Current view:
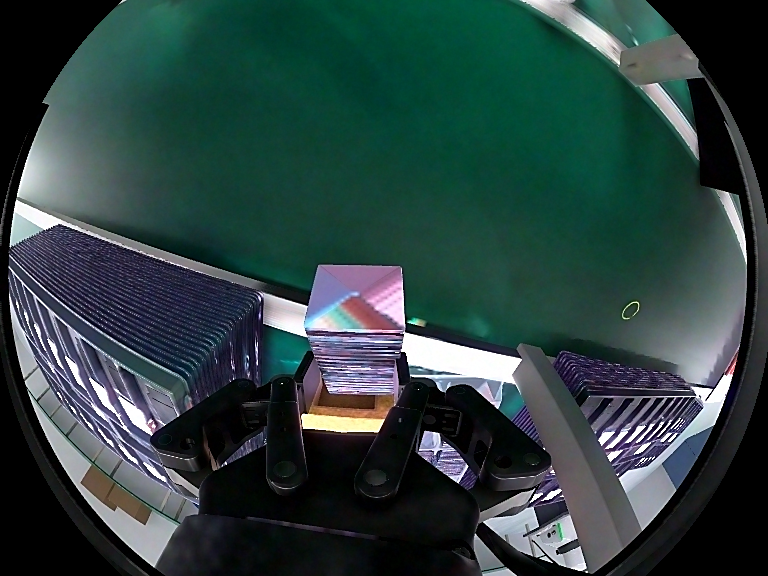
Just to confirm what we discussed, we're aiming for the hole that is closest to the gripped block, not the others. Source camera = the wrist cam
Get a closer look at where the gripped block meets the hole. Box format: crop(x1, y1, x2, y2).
crop(230, 250, 470, 490)
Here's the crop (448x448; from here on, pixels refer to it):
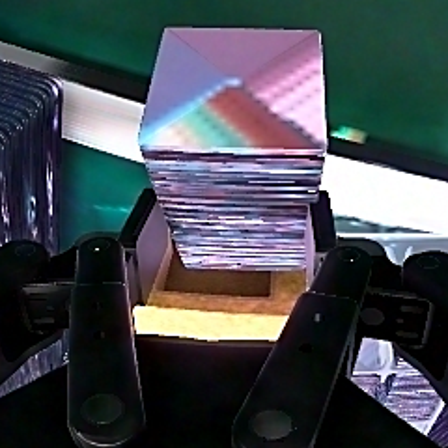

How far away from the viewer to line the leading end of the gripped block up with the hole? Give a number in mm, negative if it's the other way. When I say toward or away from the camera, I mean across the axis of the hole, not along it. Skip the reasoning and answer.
-2.7

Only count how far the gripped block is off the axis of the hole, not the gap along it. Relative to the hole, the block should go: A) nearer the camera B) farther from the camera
A

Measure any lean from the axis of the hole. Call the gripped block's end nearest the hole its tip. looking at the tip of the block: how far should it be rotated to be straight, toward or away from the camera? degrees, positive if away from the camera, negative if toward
-23°

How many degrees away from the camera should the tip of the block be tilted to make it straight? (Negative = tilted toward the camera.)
-23°

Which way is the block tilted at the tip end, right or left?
Right

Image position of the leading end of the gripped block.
[246, 221]

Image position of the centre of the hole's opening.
[214, 255]

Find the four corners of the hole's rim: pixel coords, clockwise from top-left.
[168, 218], [273, 223], [269, 297], [147, 289]

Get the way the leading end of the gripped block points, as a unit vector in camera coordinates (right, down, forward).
[-0.03, 0.68, 0.73]

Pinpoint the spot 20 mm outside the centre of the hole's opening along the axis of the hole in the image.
[211, 221]

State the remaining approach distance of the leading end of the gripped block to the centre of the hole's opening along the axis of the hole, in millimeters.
17.2 mm

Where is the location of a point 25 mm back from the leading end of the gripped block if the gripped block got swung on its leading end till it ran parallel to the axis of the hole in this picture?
[245, 173]

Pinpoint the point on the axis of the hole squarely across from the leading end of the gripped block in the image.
[211, 226]

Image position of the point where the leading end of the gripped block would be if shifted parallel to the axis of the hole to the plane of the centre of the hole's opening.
[247, 249]
